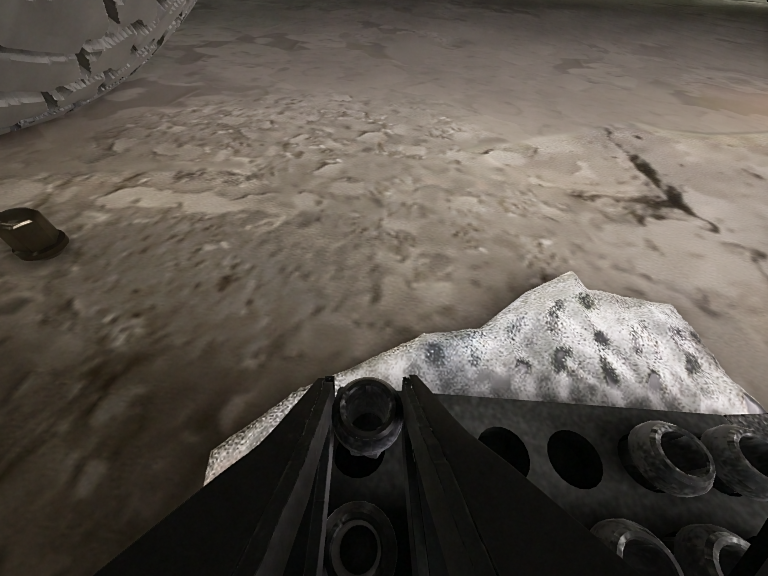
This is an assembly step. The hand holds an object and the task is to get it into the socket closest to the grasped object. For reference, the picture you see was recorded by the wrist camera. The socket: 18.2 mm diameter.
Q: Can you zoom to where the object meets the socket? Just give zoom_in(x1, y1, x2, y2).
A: zoom_in(310, 390, 440, 520)
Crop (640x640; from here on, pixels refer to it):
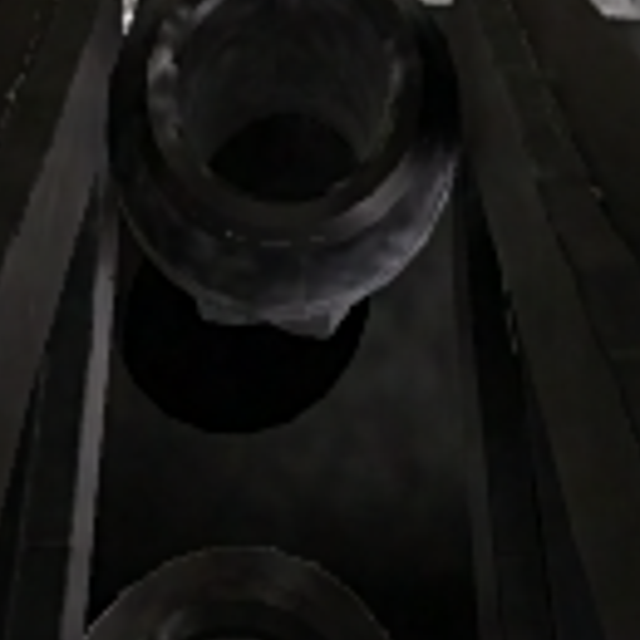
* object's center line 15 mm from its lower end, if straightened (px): (283, 149)
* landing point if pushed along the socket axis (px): (282, 218)
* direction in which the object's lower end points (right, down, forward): [-0.05, 0.64, 0.76]
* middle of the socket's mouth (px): (240, 282)
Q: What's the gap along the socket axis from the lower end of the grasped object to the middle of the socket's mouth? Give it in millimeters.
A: Can't tell exactly when looking along the axis: probably 0 to 12 mm. A look from the side would settle it.
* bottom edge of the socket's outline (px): (232, 435)
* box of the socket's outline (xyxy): [108, 148, 370, 433]
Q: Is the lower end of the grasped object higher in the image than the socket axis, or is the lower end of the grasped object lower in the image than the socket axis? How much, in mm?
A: 4.3 mm higher
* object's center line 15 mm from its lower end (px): (283, 150)
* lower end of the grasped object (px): (282, 214)
